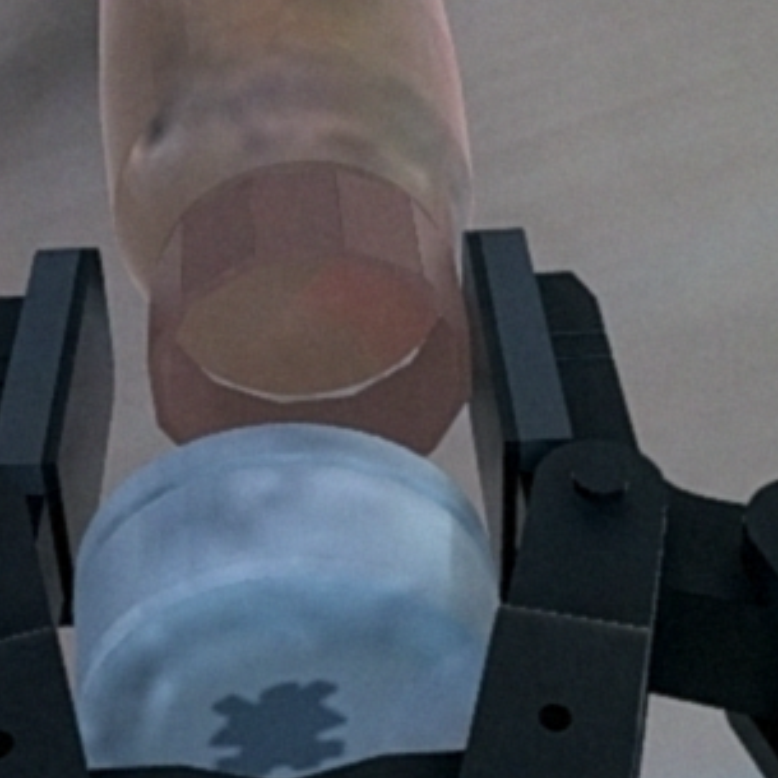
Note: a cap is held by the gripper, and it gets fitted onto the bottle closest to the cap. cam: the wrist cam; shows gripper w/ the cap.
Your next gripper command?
Shift the cap 3.7 mm to the right and 7.2 mm toward the viewer. Then slide it straight on.

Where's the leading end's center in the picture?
(285, 577)

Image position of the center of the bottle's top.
(311, 378)

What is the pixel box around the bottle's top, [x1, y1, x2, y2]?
[146, 247, 472, 498]

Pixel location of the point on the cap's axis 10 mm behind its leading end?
(287, 660)

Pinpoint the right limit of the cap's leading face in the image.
(492, 565)

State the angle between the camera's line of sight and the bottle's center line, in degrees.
41.2

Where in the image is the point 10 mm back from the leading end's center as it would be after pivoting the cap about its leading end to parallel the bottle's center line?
(288, 660)

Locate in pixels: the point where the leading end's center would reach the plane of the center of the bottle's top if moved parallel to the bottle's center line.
(279, 431)
